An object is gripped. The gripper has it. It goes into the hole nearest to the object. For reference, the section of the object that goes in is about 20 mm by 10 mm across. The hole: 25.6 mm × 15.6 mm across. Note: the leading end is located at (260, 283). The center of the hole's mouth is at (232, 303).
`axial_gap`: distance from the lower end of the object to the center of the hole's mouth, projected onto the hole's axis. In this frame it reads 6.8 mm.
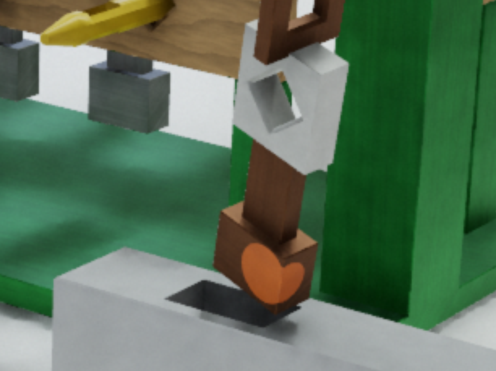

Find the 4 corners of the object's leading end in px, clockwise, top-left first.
(211, 267), (246, 251), (309, 299), (275, 316)
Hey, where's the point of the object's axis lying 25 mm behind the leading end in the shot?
(274, 187)
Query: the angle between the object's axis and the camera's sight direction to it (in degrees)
53
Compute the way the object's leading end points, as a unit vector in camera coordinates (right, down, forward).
[-0.10, 0.78, 0.62]
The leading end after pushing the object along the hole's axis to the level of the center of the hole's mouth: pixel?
(258, 312)
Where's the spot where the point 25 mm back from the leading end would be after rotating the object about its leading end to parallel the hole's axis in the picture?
(266, 170)
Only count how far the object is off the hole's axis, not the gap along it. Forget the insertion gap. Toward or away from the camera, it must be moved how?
Away from the camera
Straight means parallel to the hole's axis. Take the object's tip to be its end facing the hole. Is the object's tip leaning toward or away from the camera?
It's leaning away from the camera.
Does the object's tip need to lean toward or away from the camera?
It needs to lean toward the camera.
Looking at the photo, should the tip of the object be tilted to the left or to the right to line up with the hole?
To the right.
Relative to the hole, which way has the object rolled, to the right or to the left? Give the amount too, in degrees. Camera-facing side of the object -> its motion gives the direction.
13 degrees left
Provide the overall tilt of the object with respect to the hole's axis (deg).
17
